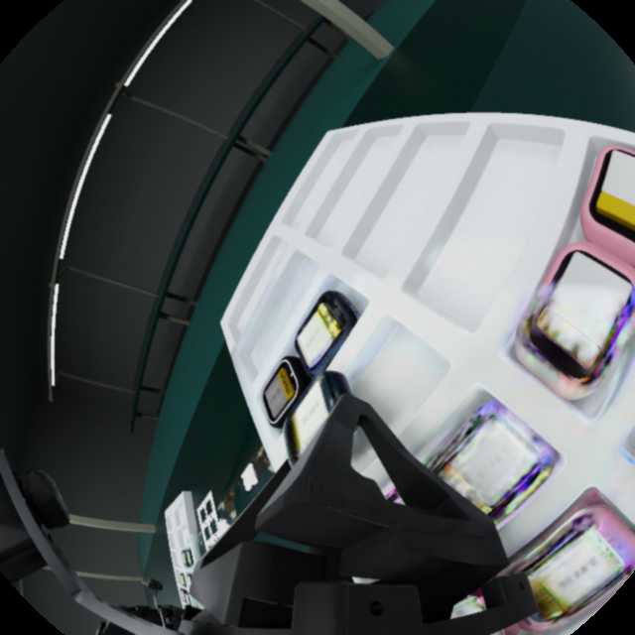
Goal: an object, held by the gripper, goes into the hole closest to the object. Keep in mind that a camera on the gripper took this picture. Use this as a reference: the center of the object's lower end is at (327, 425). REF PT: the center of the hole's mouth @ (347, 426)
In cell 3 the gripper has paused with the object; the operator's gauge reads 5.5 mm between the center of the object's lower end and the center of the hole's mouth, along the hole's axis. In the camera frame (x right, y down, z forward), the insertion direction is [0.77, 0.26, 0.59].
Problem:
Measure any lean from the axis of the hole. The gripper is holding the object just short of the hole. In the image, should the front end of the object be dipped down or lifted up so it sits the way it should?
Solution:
up
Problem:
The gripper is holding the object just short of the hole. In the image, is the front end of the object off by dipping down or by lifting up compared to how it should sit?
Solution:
down
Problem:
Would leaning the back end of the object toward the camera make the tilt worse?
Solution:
No
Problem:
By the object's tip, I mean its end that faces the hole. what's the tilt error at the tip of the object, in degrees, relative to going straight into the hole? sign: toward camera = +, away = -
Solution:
+9°
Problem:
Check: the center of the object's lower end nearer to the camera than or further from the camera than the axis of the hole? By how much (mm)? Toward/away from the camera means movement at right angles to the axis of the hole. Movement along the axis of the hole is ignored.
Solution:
further, 9.0 mm
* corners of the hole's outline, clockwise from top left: (385, 307), (454, 365), (311, 519), (281, 456)
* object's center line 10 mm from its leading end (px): (310, 421)
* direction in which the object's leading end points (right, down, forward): [0.84, 0.38, 0.39]
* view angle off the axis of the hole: 44°
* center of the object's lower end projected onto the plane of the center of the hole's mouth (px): (335, 425)
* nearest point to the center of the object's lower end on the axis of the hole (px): (339, 426)
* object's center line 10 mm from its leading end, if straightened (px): (312, 425)
